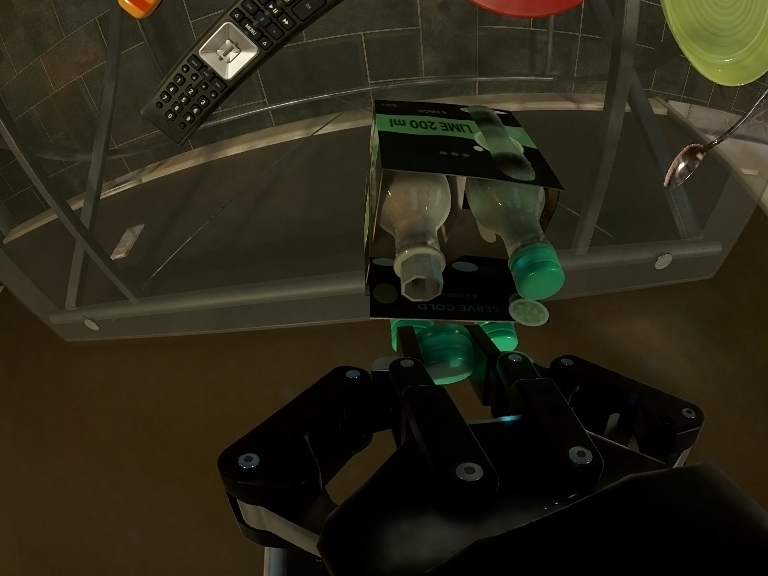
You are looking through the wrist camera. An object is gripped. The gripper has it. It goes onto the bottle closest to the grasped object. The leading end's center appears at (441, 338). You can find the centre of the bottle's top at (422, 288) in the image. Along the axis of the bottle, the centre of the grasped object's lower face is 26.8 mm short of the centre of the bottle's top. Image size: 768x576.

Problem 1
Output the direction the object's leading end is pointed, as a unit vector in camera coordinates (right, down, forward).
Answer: [-0.03, -0.79, 0.62]
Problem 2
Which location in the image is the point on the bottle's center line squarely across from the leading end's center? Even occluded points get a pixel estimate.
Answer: (427, 337)
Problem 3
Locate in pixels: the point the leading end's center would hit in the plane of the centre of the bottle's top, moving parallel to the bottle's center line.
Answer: (434, 290)
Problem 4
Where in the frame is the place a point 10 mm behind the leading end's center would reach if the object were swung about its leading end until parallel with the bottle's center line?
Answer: (443, 358)
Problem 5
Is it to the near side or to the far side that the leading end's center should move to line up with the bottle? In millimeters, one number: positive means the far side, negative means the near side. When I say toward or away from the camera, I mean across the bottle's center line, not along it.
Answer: -3
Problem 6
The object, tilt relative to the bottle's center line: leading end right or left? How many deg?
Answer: 0°
